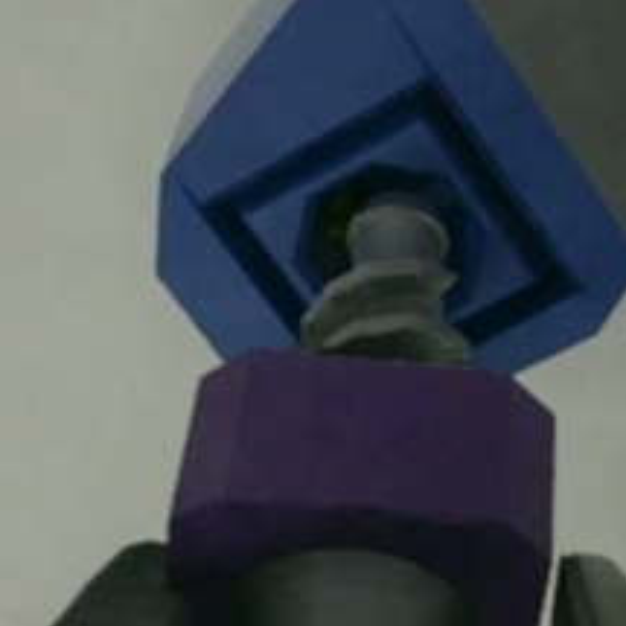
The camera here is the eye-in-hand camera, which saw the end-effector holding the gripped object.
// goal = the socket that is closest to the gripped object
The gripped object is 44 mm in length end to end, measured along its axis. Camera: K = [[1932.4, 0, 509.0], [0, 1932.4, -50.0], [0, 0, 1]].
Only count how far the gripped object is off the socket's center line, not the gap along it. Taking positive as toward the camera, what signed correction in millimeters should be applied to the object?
-3.6 mm

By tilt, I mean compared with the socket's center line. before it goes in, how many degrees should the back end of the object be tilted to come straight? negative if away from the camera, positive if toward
+14°

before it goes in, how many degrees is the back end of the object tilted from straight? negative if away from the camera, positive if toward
-14°
